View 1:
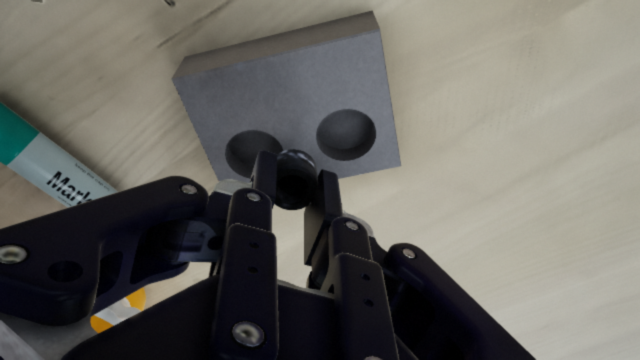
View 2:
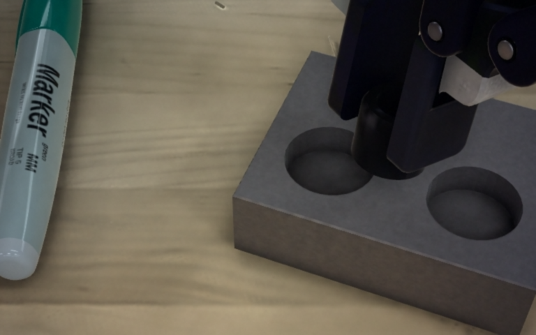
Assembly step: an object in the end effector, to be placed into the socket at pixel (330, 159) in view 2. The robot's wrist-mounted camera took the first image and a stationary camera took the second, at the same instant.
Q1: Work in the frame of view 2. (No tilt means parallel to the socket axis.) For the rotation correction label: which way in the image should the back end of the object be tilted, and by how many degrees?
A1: Left, 5°
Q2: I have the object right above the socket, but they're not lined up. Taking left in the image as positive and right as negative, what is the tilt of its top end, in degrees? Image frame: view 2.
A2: -5°
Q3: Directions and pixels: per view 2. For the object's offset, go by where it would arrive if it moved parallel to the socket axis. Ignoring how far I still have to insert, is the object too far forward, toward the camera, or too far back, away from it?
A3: It's too far forward.
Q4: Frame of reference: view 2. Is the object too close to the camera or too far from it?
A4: Too close
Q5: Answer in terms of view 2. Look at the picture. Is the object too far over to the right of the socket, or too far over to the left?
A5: right
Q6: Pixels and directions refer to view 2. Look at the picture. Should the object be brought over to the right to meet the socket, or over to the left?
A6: left
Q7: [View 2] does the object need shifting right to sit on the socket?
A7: no
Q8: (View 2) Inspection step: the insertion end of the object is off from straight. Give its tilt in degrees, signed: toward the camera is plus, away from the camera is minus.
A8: 8°
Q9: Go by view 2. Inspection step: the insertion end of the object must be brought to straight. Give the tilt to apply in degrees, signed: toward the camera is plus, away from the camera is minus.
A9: -8°
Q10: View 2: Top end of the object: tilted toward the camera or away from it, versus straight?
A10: Away
